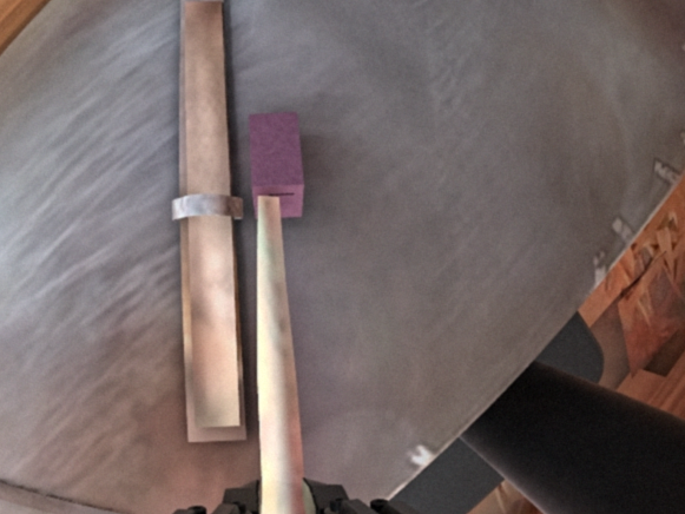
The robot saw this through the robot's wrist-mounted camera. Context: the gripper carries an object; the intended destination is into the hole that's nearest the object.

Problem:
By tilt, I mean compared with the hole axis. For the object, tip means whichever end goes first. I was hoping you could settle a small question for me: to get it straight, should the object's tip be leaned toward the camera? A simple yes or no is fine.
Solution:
Yes

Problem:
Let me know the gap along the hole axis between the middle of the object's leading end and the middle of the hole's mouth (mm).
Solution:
1.1 mm

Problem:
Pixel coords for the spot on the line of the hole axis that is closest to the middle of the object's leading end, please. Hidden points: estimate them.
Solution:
(281, 196)

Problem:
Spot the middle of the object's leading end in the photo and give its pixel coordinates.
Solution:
(268, 196)

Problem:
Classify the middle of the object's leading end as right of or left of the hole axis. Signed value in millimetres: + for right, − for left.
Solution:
-7.3

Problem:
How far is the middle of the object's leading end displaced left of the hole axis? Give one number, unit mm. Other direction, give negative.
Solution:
+7.3

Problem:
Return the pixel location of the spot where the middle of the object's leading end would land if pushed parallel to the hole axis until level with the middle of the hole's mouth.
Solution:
(268, 194)

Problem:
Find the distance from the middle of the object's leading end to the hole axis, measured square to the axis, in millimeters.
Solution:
7.3 mm
